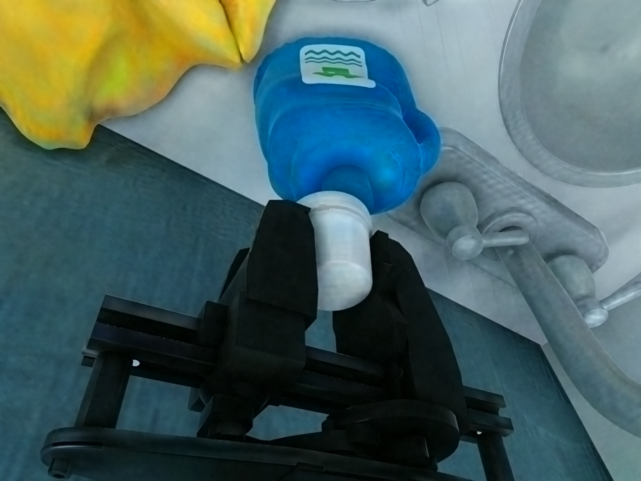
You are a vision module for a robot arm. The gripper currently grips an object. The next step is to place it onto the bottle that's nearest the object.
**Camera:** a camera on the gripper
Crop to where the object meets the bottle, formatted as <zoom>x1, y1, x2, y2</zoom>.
<zoom>250, 140, 430, 320</zoom>
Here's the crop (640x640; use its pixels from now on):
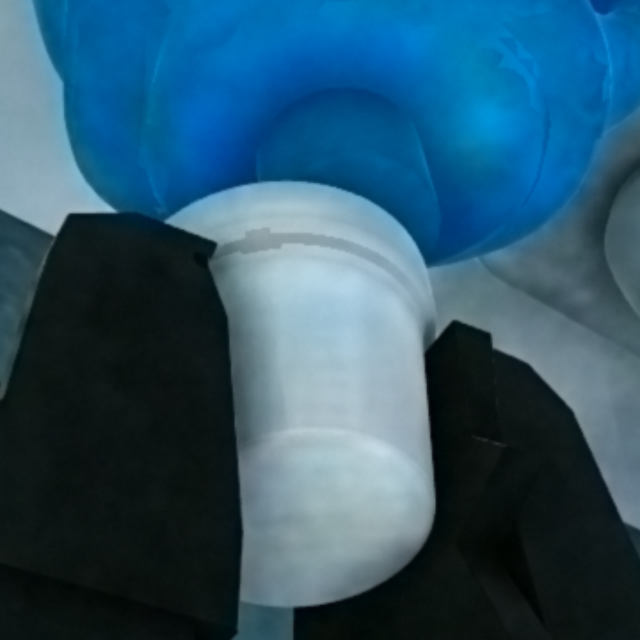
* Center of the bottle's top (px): (353, 232)
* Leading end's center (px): (273, 300)
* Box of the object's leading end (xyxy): [118, 176, 426, 409]
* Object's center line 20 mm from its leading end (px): (297, 485)
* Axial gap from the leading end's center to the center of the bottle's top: 12 mm
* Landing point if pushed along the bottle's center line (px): (264, 219)
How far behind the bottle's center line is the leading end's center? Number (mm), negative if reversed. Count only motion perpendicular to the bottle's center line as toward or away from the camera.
-3
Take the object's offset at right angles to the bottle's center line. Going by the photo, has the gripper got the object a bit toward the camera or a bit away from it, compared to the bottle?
A bit toward the camera, 3 mm.
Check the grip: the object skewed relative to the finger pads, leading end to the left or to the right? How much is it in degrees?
Left, 1°
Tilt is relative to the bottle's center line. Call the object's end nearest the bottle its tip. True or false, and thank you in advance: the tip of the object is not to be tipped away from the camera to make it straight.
False
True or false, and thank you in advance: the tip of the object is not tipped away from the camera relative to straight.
True
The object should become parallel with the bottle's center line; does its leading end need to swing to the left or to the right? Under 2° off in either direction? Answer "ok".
ok
